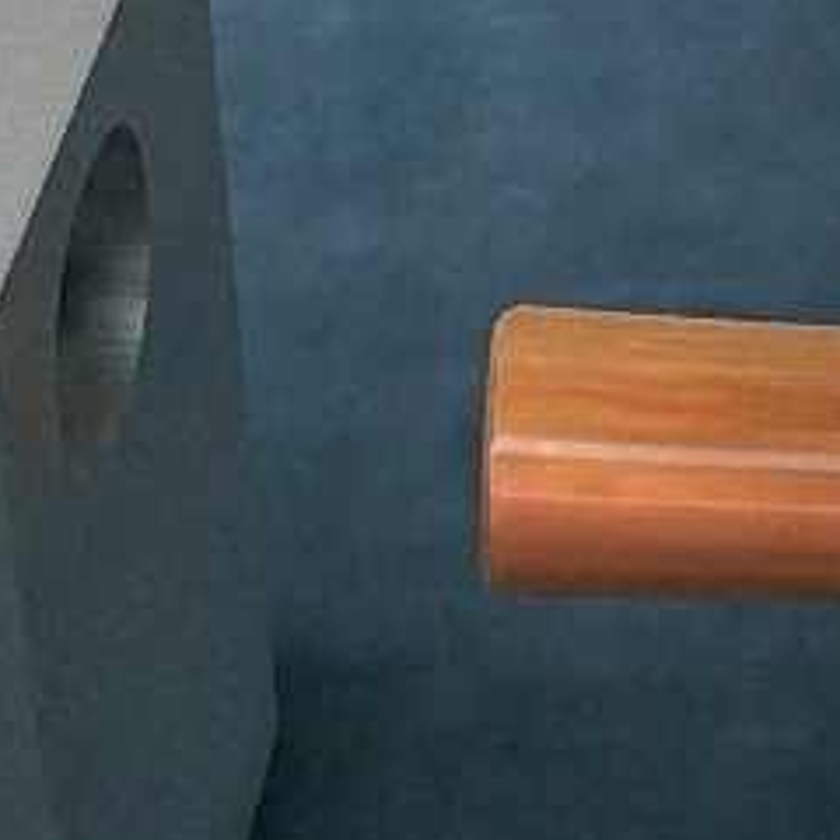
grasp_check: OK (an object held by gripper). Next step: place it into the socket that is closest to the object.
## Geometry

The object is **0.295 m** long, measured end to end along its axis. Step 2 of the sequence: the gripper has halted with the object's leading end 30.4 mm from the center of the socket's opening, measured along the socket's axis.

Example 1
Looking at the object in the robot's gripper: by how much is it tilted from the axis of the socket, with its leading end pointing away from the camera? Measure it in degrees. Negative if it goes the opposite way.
-5
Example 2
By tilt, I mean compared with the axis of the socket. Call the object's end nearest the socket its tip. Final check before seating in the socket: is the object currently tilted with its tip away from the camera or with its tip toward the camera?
It is tilted with its tip 5° toward the camera.
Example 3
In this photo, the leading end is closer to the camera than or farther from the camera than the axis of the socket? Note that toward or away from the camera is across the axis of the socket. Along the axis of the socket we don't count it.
farther
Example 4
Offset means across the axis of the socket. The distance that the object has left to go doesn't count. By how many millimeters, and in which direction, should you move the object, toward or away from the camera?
8.7 mm toward the camera
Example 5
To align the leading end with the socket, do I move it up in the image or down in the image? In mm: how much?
up, 10.8 mm
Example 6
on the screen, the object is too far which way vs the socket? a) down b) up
a
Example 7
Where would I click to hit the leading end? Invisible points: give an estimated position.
(488, 451)
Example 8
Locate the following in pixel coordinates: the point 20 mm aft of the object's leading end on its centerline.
(741, 459)
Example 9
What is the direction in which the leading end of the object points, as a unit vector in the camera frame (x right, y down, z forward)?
[-0.98, -0.03, 0.21]
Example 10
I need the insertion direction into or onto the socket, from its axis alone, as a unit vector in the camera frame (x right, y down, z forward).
[-0.95, -0.04, 0.31]
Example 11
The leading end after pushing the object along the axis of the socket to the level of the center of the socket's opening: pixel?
(122, 432)
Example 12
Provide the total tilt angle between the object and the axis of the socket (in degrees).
6 deg
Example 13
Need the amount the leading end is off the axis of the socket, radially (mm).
13.9 mm
